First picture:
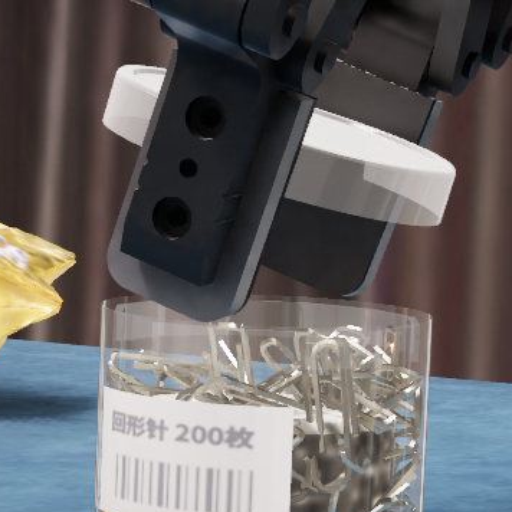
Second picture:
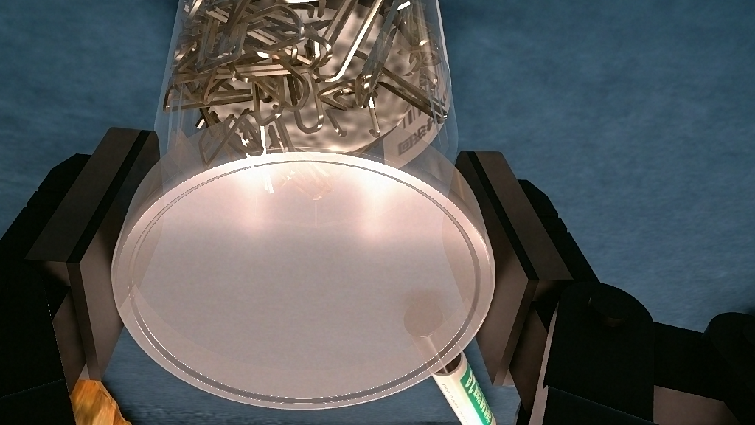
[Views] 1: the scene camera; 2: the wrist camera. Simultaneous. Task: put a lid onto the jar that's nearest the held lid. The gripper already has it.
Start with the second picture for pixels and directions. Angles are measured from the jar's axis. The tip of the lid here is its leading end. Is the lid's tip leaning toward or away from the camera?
It's leaning away from the camera.
